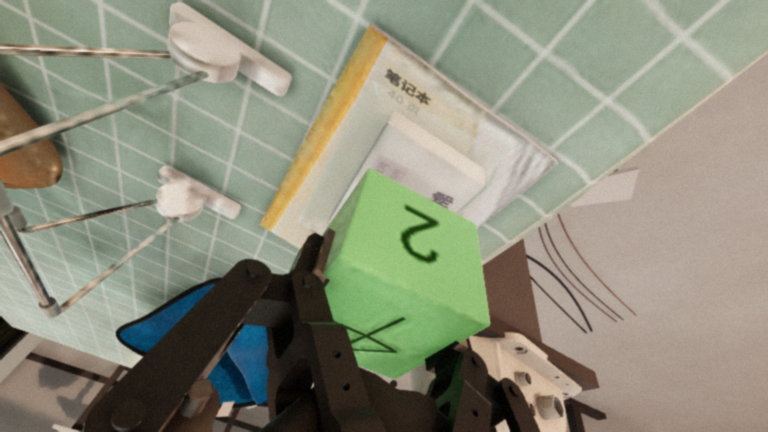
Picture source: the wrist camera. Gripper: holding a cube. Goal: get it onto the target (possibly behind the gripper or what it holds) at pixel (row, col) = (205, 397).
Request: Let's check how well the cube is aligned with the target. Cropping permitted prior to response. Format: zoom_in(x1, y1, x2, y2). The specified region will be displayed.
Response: zoom_in(250, 22, 660, 432)
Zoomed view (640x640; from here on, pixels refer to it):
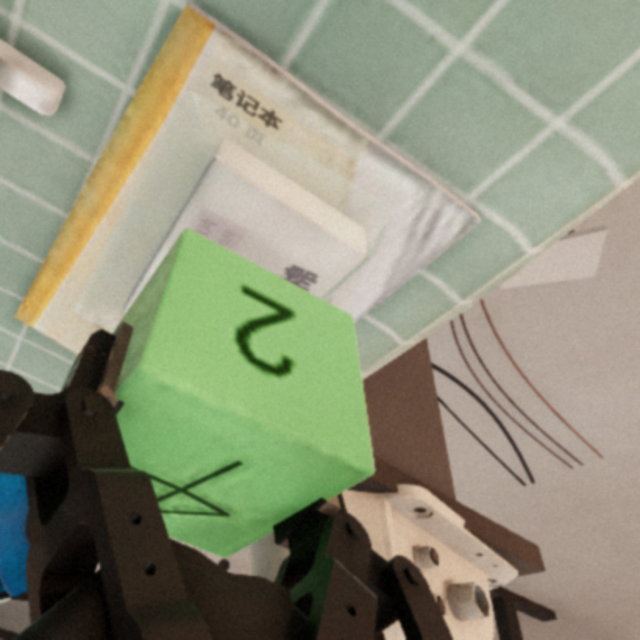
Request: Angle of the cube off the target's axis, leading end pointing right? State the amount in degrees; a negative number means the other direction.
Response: -2
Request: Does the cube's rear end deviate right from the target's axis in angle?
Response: Yes
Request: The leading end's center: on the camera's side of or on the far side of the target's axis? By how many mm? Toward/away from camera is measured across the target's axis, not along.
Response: Camera's side, 11.8 mm
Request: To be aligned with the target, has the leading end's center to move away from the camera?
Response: Yes
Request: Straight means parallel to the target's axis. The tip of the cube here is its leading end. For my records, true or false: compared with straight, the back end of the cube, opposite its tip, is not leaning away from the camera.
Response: True
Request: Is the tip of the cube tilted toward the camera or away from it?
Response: away
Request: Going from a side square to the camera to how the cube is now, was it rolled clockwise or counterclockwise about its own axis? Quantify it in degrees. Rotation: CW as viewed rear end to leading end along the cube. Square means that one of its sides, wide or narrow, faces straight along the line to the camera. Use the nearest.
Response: Clockwise, 25 deg
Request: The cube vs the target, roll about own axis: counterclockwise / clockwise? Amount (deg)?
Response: Clockwise, 3 deg
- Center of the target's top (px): [230, 286]
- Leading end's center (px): [218, 332]
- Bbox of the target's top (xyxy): [110, 145, 384, 380]
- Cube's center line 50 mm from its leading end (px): [199, 442]
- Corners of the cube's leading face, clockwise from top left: [191, 217], [354, 315], [238, 416], [102, 347]
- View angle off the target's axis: 42 deg
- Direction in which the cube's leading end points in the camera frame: [0.13, -0.63, 0.77]
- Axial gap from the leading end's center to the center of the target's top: 39.7 mm
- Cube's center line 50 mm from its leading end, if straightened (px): [192, 449]
